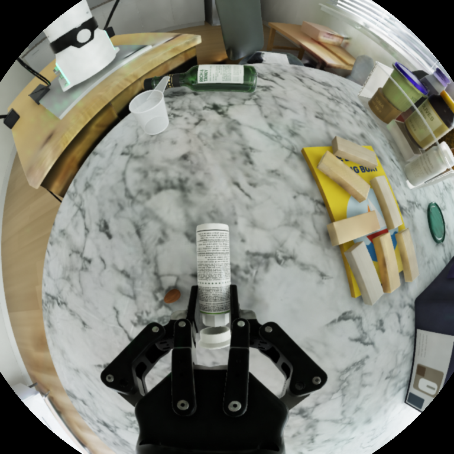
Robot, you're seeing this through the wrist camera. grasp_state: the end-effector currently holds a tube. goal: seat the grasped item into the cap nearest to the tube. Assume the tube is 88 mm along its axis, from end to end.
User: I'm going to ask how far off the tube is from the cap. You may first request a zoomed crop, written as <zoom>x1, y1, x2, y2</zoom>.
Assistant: <zoom>160, 240, 290, 370</zoom>
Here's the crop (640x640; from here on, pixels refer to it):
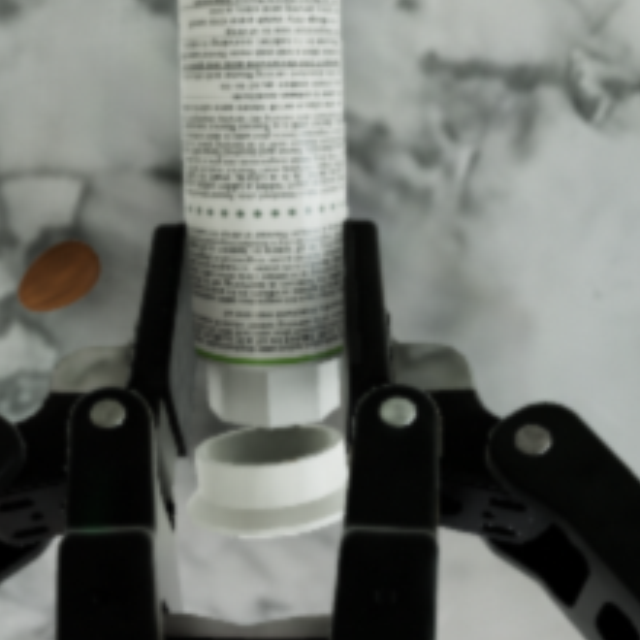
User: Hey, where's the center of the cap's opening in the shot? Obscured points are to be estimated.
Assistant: (268, 444)
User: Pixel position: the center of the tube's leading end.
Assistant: (274, 406)
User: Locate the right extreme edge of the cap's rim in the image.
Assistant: (333, 435)
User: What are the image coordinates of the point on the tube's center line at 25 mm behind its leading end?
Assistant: (268, 277)
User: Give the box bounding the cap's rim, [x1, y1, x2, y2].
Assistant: [204, 425, 332, 464]
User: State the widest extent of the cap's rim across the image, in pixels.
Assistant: 129
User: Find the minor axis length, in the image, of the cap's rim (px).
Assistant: 36
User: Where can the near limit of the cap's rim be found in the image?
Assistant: (270, 463)
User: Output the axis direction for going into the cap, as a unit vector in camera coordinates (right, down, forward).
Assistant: [0.12, 0.96, -0.25]
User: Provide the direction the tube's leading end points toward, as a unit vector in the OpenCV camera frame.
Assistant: [0.03, 0.99, -0.16]
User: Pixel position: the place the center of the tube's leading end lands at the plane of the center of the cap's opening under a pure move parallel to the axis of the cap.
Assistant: (281, 455)
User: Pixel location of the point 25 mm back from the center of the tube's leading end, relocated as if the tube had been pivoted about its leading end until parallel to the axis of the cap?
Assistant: (257, 276)
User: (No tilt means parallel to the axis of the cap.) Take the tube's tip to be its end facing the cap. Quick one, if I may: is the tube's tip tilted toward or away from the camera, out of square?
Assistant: Away
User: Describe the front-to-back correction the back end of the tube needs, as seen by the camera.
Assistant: Leaning away from the camera
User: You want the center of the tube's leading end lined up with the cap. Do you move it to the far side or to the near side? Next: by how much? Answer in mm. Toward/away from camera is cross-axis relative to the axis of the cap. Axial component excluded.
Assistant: 8.7 mm to the far side
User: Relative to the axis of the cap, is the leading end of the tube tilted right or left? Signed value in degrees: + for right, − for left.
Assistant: -5
